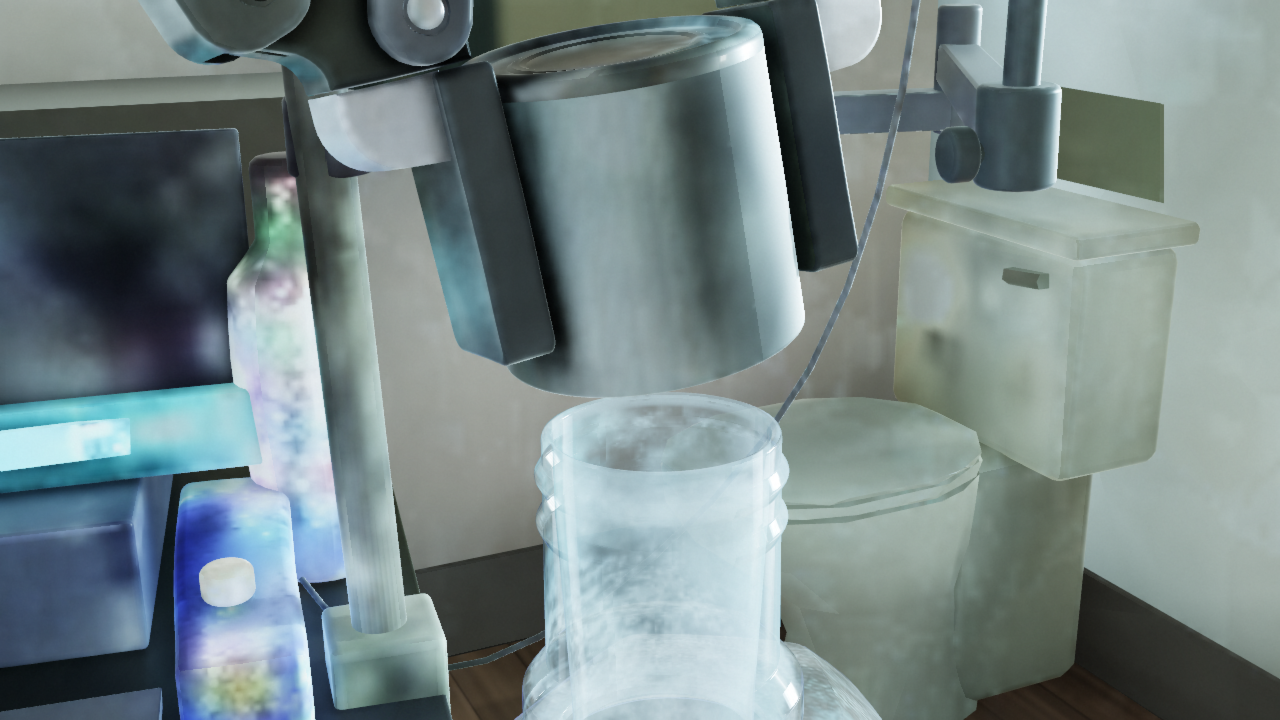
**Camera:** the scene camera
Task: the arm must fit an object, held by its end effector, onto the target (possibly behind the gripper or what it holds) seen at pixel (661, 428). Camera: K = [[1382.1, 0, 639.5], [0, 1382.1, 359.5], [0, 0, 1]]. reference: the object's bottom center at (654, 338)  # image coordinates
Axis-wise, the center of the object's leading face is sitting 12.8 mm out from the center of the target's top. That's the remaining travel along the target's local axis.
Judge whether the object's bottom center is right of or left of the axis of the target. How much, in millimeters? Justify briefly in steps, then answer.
Bottom at (654, 338), target at (661, 428)
Gap along the axis ≈ 12.8 mm
Pushed straight on, it lands at (655, 422)
Its miss has a component of 6.4 px left
Scale that way ≈ 6.91 px/mm
Offset = 6.4 / 6.91 = 0.9 mm
Answer: left, 0.9 mm
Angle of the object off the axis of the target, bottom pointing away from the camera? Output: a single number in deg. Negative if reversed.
4
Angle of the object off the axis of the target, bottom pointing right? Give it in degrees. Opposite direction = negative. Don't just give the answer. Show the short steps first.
Bottom at (654, 338)
30 mm back along its center line: (622, 132)
If it were straight, that would be at (653, 127)
The difference has a component of 31.4 px left
At about 7.38 px/mm, that's 31.4 / 7.38 = 4.3 mm
Its back end leans asin(4.3 / 30) = 8° that way, so its bottom points right
Answer: 8
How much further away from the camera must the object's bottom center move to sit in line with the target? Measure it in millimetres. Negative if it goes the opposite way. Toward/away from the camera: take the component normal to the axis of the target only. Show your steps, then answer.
Bottom at (654, 338), target at (661, 428)
Gap along the axis ≈ 12.8 mm
Pushed straight on, it lands at (655, 422)
Its miss has a component of 6.1 px farther from the camera
Scale that way ≈ 2.42 px/mm
Offset = 6.1 / 2.42 = 2.5 mm
Answer: -2.5
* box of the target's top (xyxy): [540, 390, 783, 474]
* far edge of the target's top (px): (661, 389)
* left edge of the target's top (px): (540, 429)
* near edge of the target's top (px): (662, 475)
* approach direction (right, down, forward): [0.01, 0.95, 0.30]
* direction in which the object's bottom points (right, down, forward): [0.15, 0.92, 0.36]
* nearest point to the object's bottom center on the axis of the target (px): (661, 343)
